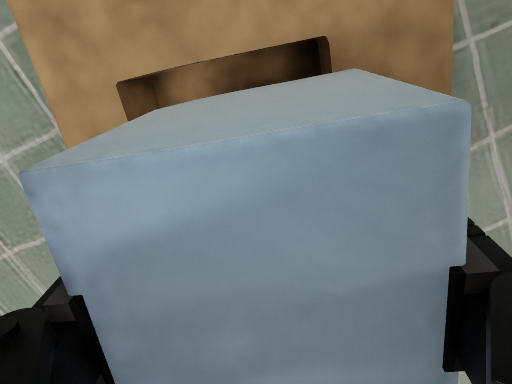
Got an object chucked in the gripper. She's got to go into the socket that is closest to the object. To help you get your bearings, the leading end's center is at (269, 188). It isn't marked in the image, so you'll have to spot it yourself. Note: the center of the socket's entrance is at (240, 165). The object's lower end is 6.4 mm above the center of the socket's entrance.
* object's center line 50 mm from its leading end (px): (264, 266)
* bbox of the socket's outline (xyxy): [113, 34, 348, 262]
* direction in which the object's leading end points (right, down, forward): [0.06, -0.37, 0.93]
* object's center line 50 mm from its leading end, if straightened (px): (262, 270)
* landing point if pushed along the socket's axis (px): (269, 182)
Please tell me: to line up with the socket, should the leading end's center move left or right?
left
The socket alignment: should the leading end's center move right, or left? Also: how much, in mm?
left, 12 mm
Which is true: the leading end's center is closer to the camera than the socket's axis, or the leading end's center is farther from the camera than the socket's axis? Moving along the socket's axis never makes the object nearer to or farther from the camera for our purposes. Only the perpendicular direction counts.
farther
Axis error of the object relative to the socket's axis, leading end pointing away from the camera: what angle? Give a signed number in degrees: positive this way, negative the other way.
1
